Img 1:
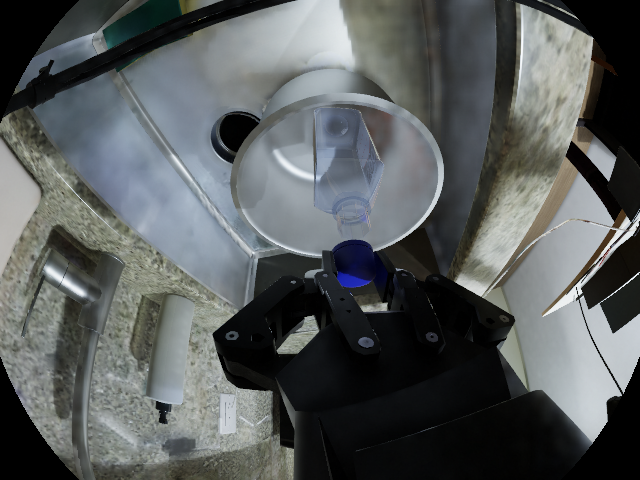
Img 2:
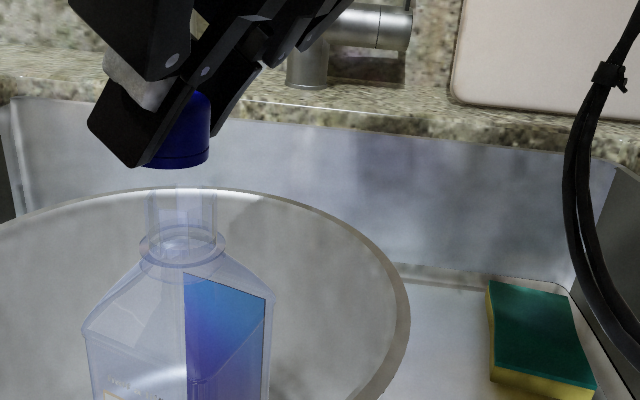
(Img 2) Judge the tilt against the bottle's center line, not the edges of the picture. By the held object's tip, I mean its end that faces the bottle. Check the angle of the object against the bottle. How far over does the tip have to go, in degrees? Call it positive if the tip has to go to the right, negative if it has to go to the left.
+3°

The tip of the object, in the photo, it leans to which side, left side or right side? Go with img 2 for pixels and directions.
left

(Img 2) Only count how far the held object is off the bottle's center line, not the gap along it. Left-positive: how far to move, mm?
-5.3 mm

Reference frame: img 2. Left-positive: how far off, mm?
5.3 mm

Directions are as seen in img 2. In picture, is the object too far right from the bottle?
No

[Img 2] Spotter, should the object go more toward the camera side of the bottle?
Yes

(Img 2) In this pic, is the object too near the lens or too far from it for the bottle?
Too far

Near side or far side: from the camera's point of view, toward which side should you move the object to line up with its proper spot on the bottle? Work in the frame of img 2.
Near side
